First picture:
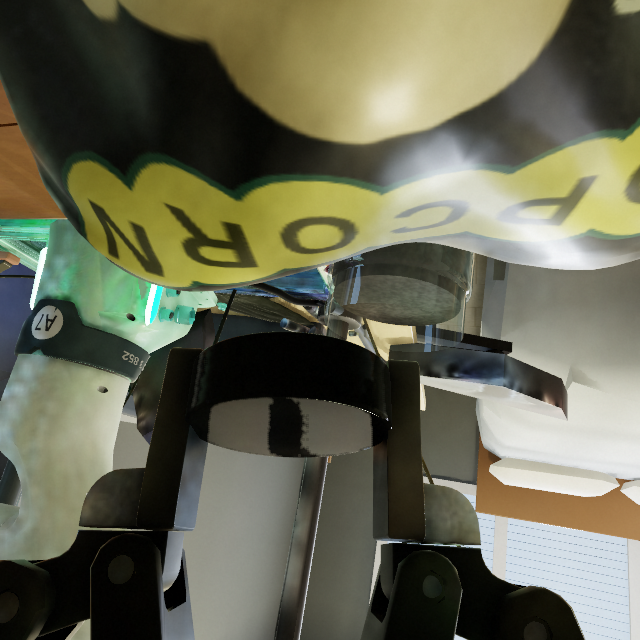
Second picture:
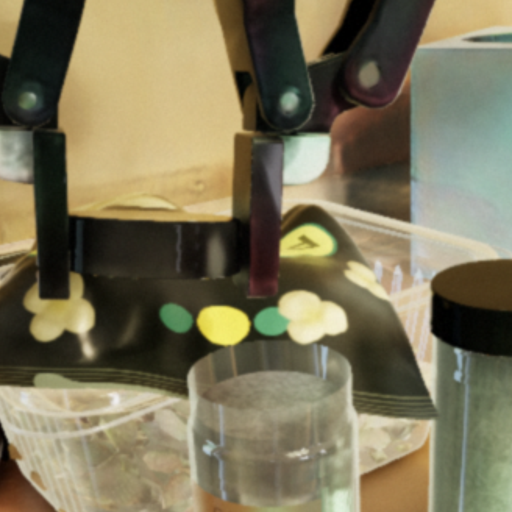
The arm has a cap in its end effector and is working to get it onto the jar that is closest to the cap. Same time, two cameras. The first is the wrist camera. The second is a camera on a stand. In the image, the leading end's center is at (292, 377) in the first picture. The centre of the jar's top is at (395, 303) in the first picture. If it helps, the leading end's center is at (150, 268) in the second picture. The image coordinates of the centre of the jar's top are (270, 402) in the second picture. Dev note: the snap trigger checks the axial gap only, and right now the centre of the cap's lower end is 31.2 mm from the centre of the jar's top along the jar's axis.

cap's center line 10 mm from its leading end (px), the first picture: (290, 419)
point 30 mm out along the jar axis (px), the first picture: (381, 405)
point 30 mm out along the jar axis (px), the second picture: (264, 286)
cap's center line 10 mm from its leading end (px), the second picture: (151, 227)
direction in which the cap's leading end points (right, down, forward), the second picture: [-0.04, 0.98, 0.20]
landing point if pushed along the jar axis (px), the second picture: (163, 382)
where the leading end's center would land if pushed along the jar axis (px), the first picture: (316, 257)
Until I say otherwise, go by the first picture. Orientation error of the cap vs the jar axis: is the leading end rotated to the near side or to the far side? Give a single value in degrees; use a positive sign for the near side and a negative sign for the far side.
-10.6
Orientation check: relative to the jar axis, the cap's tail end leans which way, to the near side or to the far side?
near side
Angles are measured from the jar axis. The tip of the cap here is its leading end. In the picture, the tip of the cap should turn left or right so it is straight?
right
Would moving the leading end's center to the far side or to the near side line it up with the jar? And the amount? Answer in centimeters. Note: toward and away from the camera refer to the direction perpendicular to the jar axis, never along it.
far side, 2.17 cm
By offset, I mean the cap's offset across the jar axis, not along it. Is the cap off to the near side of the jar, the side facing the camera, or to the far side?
near
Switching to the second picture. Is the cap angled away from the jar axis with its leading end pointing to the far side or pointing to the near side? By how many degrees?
near side, 12.0°
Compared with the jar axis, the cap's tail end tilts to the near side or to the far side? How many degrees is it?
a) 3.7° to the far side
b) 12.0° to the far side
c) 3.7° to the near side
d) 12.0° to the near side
b
